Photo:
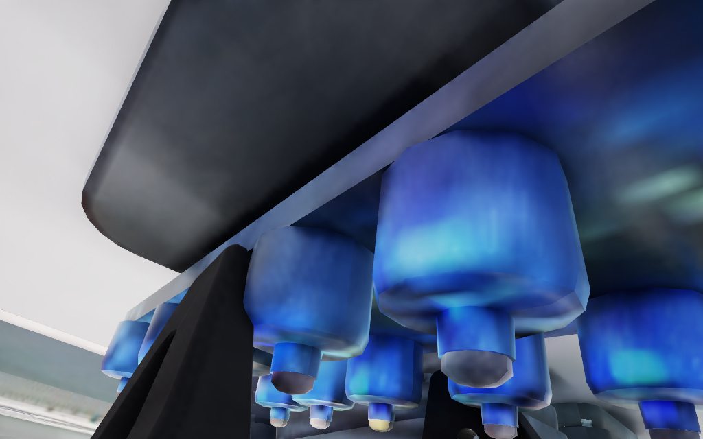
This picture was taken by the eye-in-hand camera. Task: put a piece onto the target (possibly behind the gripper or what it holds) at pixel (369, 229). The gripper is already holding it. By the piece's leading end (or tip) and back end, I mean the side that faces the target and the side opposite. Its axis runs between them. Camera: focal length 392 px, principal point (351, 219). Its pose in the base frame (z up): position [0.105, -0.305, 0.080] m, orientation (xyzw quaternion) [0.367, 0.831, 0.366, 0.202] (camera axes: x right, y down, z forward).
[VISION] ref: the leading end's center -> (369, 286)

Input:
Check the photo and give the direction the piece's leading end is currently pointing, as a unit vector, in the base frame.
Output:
[-0.15, -0.07, -0.99]
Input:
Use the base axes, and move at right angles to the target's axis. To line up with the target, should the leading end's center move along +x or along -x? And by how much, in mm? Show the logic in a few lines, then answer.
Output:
Move right ≈ -0.6 mm, along [-0.66, 0.76, 0.00]
Move to the far side ≈ 0.2 mm, along [0.76, 0.66, 0.00]
x: -0.6 × -0.66 + 0.2 × 0.76 = 0.5 mm
Answer: +x, 0.5 mm
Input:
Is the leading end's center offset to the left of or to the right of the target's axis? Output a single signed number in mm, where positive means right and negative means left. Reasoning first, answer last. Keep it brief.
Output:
Leading end at (369, 286), target at (369, 229)
Gap along the axis ≈ 16.2 mm
Pushed straight on, it lands at (371, 229)
Its miss has a component of 2.4 px right
Scale that way ≈ 4.07 px/mm
Offset = 2.4 / 4.07 = 0.6 mm
Answer: +0.6
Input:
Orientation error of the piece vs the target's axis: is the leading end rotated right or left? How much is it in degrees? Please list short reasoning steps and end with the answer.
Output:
Leading end at (369, 286)
20 mm back along its center line: (359, 384)
If it were straight, that would be at (364, 380)
The difference has a component of 5.4 px left
At about 5.3 px/mm, that's 5.4 / 5.3 = 1.0 mm
Its back end leans asin(1.0 / 20) = 3° that way, so its leading end points right
Answer: right, 3 degrees
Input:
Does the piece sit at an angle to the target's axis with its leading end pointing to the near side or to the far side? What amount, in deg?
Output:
near side, 9 degrees
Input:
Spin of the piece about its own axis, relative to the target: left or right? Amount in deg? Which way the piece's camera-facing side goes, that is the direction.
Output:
0 degrees
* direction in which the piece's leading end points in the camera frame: [0.12, -0.85, 0.52]
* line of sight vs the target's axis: 51 degrees
